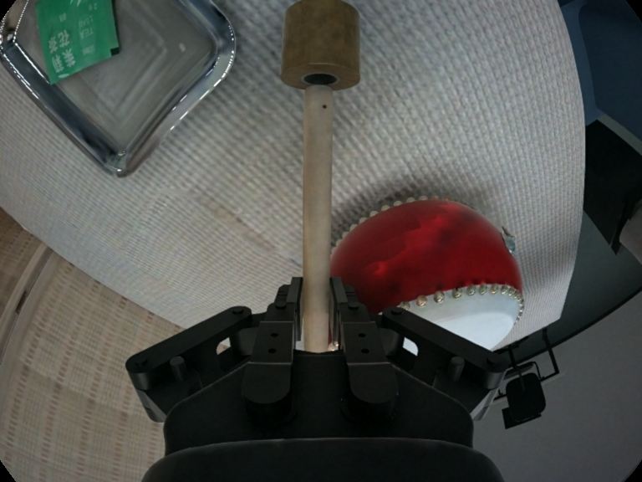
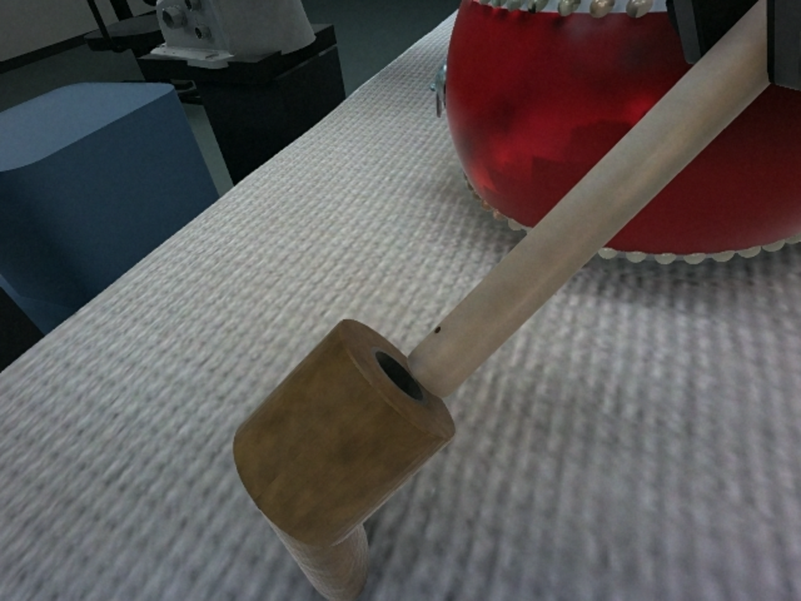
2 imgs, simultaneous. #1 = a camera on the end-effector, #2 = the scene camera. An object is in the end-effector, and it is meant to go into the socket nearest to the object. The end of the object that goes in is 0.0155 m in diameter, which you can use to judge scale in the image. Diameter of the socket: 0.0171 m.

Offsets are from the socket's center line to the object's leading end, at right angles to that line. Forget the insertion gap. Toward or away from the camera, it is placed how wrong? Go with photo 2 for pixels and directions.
Too far away from the camera
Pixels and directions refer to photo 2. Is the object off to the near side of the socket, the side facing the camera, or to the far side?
far
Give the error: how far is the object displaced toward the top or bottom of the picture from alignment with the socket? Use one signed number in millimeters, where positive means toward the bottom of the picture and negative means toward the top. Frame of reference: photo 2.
+5.4 mm
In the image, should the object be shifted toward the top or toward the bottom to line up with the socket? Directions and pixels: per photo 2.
Toward the top
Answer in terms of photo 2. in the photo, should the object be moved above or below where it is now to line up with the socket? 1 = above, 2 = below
1
